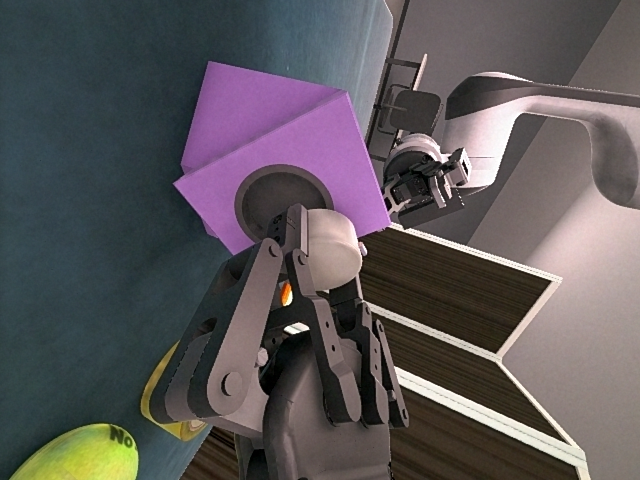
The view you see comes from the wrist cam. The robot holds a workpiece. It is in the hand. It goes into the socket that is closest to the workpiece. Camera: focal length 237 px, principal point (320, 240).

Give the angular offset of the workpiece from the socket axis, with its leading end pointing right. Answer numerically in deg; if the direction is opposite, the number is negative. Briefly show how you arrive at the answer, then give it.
Leading end at (316, 238)
20 mm back along its center line: (318, 260)
If it were straight, that would be at (317, 255)
The difference has a component of 2.8 px right
At about 1.55 px/mm, that's 2.8 / 1.55 = 1.8 mm
Its back end leans asin(1.8 / 20) = 5° that way, so its leading end points left
=> -5
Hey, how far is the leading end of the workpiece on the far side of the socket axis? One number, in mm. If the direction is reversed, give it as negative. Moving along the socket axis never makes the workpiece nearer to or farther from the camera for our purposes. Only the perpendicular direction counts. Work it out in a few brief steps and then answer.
Leading end at (316, 238), socket at (284, 213)
Gap along the axis ≈ 8.0 mm
Pushed straight in, it lands at (316, 232)
Its miss has a component of 15.1 px away from the camera
Scale that way ≈ 1.21 px/mm
Offset = 15.1 / 1.21 = 12.5 mm
=> 12.5
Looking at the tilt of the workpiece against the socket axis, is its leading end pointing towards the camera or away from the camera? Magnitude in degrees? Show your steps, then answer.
If it were straight, the workpiece would be seen about 34° from end-on
It's seen about 47° from end-on
Its back end leans 47 - 34 = 13° away from the camera, so its leading end points towards the camera
=> 13° towards
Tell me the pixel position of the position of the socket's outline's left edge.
(241, 209)
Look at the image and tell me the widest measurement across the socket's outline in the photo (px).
86
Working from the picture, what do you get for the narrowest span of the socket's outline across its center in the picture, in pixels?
75
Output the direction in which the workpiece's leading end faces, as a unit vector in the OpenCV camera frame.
[-0.08, -0.73, 0.68]
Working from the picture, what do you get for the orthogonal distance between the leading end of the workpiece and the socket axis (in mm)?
27.0
